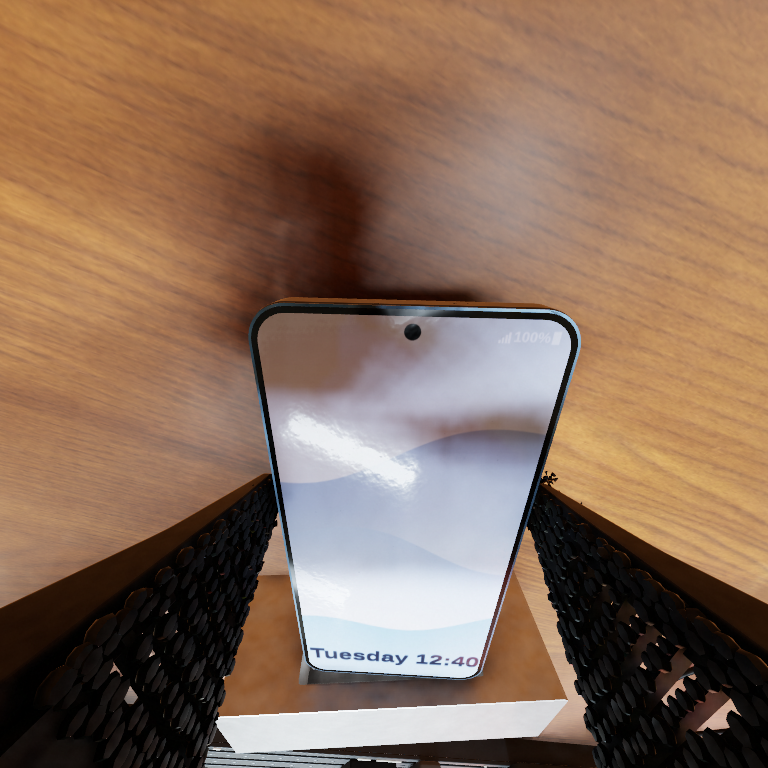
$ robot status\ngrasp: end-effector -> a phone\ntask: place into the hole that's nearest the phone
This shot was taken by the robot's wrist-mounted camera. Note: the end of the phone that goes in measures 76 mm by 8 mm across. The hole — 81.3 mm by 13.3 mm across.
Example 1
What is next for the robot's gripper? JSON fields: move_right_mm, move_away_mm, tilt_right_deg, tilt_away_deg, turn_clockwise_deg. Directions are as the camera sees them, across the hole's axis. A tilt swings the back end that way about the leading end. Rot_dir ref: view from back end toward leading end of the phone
{"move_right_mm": -0.3, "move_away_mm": 1.6, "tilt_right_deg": 1, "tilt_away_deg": -4, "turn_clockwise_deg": -5}
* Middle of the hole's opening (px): (391, 660)
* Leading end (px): (391, 664)
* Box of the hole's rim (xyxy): [297, 639, 484, 684]
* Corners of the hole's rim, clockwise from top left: (304, 645), (474, 639), (484, 676), (297, 684)
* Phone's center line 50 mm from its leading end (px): (395, 596)
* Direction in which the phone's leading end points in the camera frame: [-0.02, 0.91, 0.41]
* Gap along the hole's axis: 1 mm
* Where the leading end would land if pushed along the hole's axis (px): (391, 665)
